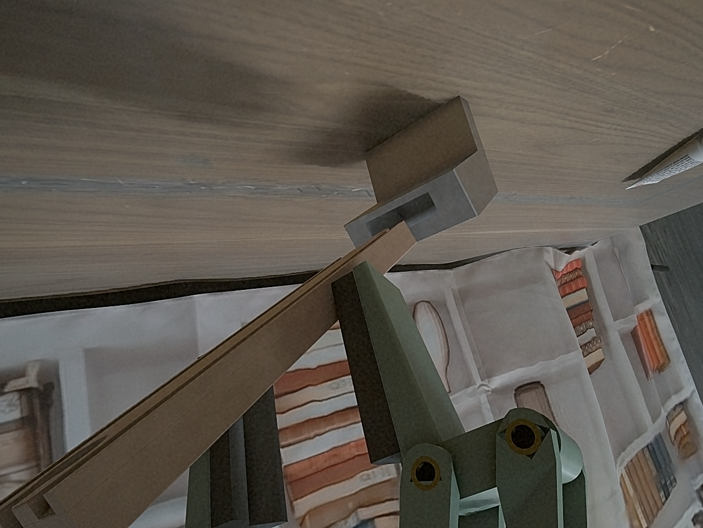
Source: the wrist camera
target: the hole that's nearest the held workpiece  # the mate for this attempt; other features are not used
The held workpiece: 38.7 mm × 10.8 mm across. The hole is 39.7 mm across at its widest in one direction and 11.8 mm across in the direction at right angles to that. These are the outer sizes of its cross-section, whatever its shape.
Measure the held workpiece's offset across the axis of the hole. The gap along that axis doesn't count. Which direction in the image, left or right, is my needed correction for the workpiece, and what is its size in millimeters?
Left, 2.1 mm
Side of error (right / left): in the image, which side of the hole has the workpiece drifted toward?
Right
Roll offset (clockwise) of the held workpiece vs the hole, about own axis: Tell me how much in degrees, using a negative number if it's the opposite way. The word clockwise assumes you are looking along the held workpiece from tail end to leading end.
-4
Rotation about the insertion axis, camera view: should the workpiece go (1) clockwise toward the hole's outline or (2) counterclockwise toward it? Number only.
1
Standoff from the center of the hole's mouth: 20.0 mm
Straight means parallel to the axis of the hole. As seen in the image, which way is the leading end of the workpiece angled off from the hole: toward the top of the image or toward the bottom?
bottom
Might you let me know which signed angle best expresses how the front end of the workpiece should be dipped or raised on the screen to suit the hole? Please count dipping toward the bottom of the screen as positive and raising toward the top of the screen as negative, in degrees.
-5°
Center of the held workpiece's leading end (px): (387, 241)
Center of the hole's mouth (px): (400, 218)
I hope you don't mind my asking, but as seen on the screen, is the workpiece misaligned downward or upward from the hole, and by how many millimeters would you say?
Downward, 4.3 mm
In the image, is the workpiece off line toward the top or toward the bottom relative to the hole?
Toward the bottom
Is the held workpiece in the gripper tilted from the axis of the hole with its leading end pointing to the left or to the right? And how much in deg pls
4° left
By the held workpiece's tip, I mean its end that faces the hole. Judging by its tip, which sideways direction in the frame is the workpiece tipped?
Left
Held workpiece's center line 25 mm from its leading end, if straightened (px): (363, 261)
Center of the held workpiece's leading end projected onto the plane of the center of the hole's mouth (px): (403, 227)
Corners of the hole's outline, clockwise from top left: (364, 223), (427, 191), (439, 213), (375, 242)
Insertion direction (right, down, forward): [0.47, -0.38, 0.80]
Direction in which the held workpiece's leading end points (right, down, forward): [0.41, -0.32, 0.86]
